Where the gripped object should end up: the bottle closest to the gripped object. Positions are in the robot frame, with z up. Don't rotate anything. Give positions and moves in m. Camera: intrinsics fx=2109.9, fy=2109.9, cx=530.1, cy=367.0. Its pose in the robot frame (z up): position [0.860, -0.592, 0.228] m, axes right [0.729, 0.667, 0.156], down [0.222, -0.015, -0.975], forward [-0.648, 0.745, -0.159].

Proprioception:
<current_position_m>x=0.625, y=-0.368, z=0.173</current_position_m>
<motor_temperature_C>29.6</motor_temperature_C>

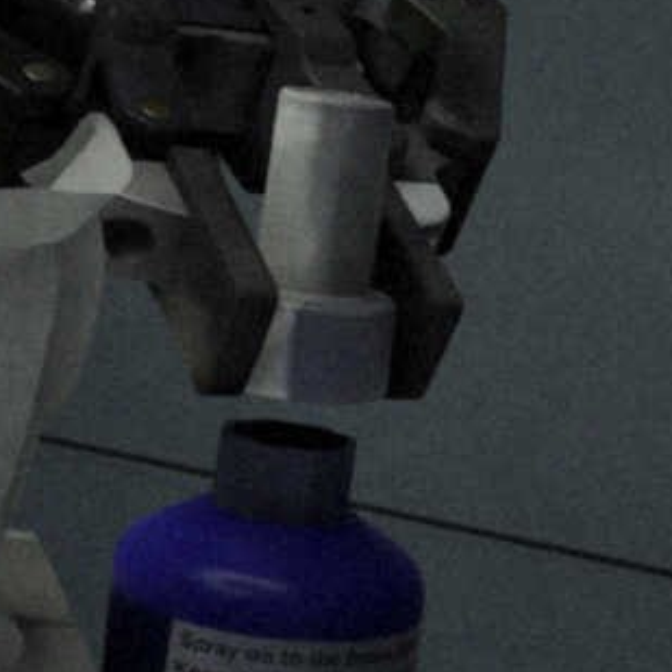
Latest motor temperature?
29.6 C
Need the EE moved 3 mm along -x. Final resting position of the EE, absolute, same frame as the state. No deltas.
x=0.622, y=-0.368, z=0.173
